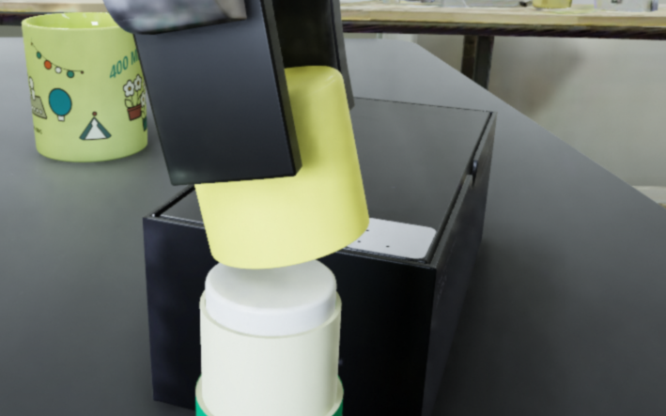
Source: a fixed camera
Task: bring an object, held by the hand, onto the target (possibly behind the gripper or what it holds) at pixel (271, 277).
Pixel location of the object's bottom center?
(289, 233)

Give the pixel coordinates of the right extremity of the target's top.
(337, 278)

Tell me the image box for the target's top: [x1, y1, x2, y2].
[204, 248, 337, 310]

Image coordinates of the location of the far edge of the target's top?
(272, 248)

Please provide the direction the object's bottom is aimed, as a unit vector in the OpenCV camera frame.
[0.20, 0.93, 0.30]

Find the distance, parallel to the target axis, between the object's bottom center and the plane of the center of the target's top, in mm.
7 mm

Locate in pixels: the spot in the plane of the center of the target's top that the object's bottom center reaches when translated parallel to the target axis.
(289, 266)

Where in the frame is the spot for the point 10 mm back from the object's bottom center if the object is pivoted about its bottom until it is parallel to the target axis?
(290, 184)

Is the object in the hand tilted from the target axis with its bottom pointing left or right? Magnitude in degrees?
right, 13°

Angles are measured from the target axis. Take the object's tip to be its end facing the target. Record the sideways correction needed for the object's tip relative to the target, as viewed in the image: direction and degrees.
Left, 13°

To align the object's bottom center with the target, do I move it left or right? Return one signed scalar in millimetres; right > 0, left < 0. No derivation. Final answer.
-3

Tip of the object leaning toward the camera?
Yes

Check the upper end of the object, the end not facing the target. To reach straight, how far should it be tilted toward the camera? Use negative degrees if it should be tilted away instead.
3°

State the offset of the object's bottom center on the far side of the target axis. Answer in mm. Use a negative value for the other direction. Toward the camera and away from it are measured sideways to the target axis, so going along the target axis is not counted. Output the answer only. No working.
5

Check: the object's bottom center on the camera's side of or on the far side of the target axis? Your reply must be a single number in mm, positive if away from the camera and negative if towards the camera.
5

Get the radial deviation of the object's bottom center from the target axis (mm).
6 mm
